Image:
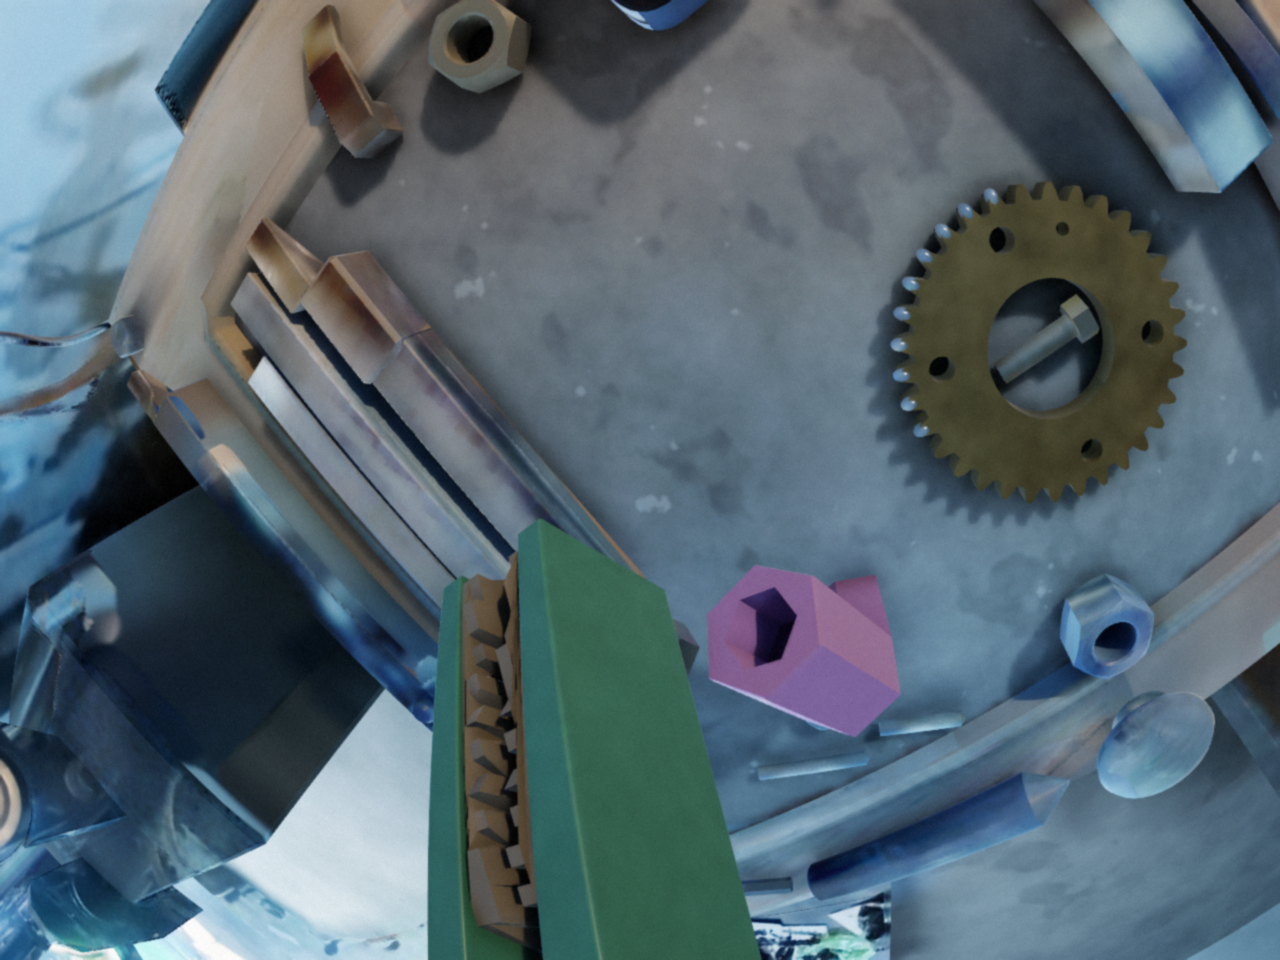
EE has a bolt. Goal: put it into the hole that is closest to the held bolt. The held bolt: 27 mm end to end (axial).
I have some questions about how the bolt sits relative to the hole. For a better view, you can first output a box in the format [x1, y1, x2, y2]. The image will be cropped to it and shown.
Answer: [560, 510, 870, 820]
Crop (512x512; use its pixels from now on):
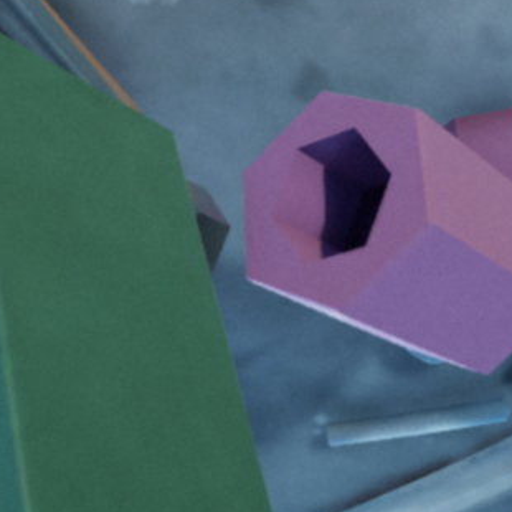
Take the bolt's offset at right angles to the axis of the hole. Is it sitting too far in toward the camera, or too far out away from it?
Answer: Too far in toward the camera
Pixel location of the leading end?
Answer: (184, 241)
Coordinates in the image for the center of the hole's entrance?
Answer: (329, 195)
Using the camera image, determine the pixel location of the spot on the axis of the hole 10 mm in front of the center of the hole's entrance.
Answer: (281, 167)
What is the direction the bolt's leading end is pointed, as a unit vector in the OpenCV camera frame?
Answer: [0.65, 0.46, 0.60]
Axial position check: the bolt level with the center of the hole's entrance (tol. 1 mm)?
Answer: no
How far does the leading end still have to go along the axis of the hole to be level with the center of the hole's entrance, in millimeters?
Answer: 23 mm
